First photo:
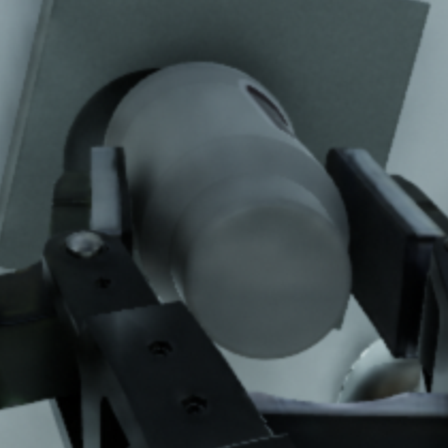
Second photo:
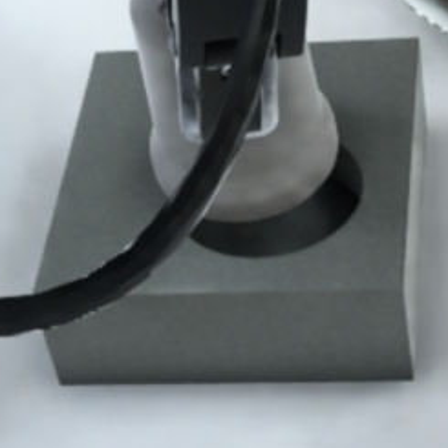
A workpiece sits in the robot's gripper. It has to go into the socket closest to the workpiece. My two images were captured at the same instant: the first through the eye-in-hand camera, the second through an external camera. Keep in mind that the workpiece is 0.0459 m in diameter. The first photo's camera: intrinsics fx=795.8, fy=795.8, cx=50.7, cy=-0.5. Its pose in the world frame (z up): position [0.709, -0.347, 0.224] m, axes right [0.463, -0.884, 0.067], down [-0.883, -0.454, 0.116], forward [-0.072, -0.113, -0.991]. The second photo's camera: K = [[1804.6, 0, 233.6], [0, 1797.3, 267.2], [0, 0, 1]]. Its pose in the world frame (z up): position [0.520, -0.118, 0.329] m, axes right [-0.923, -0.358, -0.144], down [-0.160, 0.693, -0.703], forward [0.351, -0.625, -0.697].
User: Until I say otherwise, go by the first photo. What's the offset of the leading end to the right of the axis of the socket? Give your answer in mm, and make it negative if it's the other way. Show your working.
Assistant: Leading end at (196, 153), socket at (156, 161)
Gap along the axis ≈ 5.3 mm
Pushed straight in, it lands at (190, 147)
Its miss has a component of 33.9 px to the right
Scale that way ≈ 3.95 px/mm
Offset = 33.9 / 3.95 = 8.6 mm
Final answer: 8.6
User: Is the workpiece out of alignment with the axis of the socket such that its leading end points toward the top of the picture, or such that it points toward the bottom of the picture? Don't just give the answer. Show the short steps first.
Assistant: Leading end at (196, 153)
50 mm back along its center line: (236, 230)
If it were straight, that would be at (264, 238)
The difference has a component of 7.5 px toward the top of the picture
At about 5.29 px/mm, that's 7.5 / 5.29 = 1.4 mm
Its rear end leans asin(1.4 / 50) = 2° that way, so its leading end points toward the bottom of the picture
Final answer: down
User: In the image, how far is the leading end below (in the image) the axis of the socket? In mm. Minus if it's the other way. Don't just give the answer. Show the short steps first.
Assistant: Leading end at (196, 153), socket at (156, 161)
Gap along the axis ≈ 5.3 mm
Pushed straight in, it lands at (190, 147)
Its miss has a component of 13.1 px toward the top of the picture
Scale that way ≈ 3.88 px/mm
Offset = 13.1 / 3.88 = 3.4 mm
Final answer: -3.4
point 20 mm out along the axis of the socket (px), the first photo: (174, 189)
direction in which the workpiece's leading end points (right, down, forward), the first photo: [0.03, -0.09, 1.00]
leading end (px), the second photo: (246, 154)
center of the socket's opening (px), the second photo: (266, 190)
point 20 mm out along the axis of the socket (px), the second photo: (255, 128)
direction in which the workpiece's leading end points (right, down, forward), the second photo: [0.16, 0.62, 0.76]
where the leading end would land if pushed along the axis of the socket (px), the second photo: (249, 170)
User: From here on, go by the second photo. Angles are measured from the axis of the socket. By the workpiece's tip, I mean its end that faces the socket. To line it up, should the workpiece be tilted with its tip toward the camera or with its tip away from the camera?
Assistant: Tilt it 6° with its tip toward the camera.
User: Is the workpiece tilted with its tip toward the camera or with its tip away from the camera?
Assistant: It's tilted 6° with its tip away from the camera.
